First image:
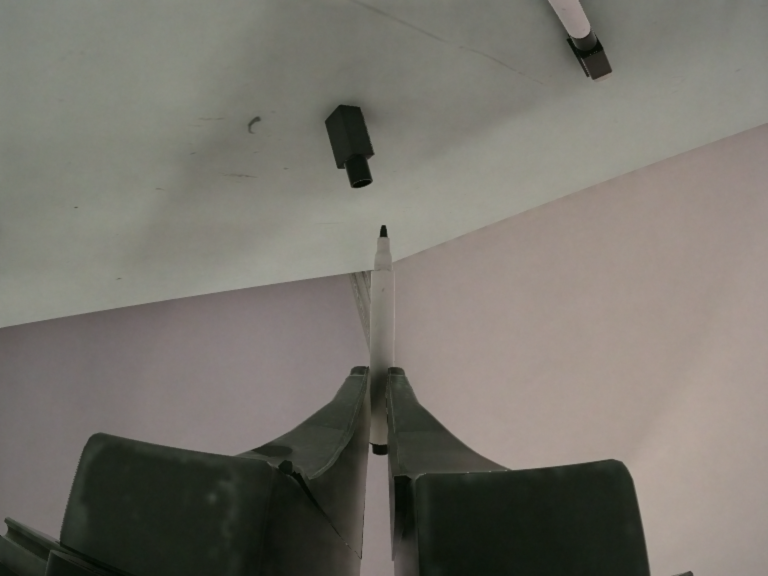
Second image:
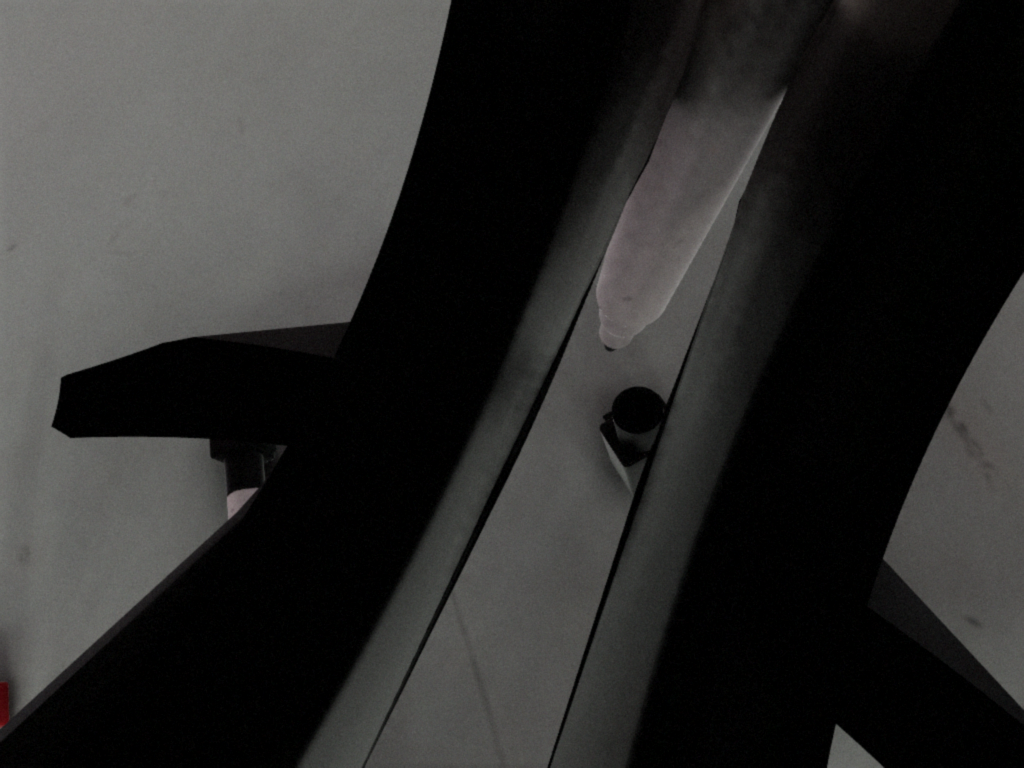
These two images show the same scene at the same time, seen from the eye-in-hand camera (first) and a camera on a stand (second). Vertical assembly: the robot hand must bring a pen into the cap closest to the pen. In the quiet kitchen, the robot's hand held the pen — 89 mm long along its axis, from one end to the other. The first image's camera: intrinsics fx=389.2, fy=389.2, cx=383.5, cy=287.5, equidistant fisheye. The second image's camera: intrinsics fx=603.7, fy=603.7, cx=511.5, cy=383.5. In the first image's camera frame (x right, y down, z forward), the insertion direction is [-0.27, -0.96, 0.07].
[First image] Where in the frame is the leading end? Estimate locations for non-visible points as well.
[383, 225]
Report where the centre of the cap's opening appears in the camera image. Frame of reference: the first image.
[361, 183]
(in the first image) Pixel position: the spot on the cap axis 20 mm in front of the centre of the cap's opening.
[375, 231]
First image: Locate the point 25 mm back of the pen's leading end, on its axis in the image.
[382, 289]
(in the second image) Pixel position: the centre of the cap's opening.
[637, 409]
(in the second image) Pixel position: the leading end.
[610, 346]
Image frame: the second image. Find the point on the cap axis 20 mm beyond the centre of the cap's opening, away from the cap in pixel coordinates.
[627, 359]
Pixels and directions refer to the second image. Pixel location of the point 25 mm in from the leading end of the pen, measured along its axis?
[642, 269]
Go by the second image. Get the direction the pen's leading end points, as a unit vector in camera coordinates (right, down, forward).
[0.00, 0.31, 0.95]
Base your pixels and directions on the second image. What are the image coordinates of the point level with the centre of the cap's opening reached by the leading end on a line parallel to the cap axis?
[621, 392]
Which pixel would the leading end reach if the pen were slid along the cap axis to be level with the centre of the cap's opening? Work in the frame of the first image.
[371, 183]
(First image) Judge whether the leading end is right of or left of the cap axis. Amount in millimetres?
3.7 mm right
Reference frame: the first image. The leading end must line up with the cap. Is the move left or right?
left
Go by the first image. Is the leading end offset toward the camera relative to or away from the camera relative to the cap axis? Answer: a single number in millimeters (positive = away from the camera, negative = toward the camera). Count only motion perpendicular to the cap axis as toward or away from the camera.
2.3
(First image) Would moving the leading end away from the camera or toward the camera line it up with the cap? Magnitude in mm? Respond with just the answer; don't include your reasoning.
2.3 mm toward
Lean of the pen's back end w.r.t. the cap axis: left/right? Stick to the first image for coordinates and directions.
left
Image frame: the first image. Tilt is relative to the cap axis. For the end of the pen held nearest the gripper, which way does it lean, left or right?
left
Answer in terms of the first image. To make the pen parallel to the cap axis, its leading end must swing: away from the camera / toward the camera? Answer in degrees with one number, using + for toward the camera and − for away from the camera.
1
